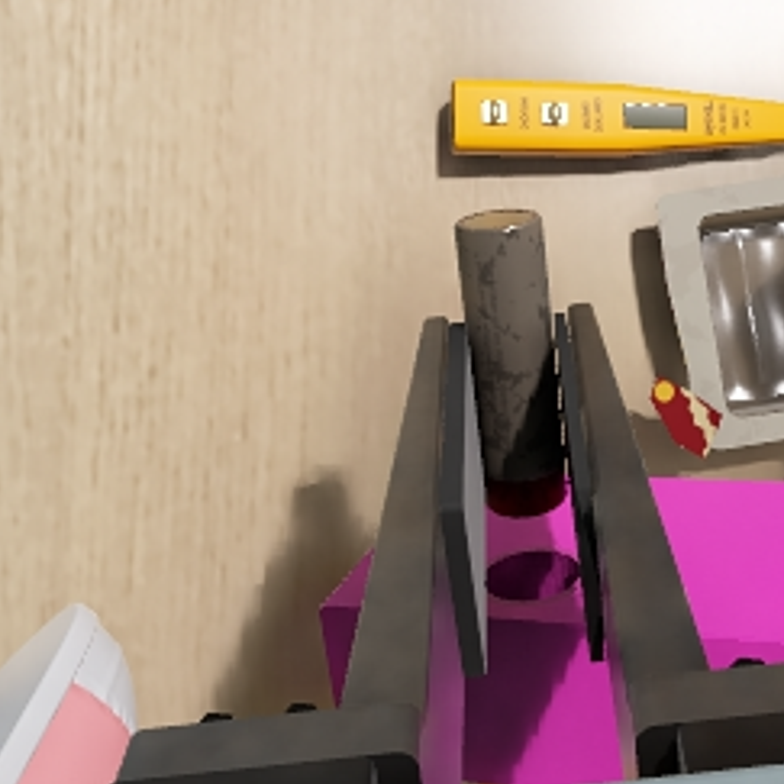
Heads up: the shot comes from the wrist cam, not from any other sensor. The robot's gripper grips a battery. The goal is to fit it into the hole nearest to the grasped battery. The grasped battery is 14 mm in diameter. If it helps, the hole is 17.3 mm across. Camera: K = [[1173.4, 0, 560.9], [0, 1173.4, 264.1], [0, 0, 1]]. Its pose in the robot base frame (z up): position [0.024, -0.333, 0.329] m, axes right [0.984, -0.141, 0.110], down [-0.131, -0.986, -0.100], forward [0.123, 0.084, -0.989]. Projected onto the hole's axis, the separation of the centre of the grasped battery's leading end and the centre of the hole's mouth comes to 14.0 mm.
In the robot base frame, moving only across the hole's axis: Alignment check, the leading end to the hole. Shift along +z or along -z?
-z
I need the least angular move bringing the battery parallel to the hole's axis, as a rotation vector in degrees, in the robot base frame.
[-2, 0, 0]
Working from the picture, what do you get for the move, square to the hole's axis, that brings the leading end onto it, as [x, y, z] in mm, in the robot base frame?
[-0.5, 0.7, -1.9]
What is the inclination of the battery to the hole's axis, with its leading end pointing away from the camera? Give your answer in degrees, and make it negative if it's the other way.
2
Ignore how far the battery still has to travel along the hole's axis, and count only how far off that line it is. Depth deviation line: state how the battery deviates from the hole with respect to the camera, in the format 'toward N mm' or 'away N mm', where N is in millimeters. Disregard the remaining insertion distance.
toward 2 mm
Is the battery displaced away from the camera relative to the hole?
No
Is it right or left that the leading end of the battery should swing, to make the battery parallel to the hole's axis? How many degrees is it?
right, 1°
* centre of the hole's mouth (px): (531, 574)
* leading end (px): (527, 506)
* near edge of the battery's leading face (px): (529, 525)
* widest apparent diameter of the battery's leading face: 80 px
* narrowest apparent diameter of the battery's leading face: 37 px
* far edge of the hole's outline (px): (528, 551)
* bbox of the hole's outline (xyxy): [482, 550, 580, 601]
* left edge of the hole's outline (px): (481, 581)
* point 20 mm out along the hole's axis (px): (519, 468)
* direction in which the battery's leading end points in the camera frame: [0.08, 0.96, 0.27]
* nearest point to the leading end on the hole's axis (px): (523, 501)
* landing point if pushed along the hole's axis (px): (535, 580)
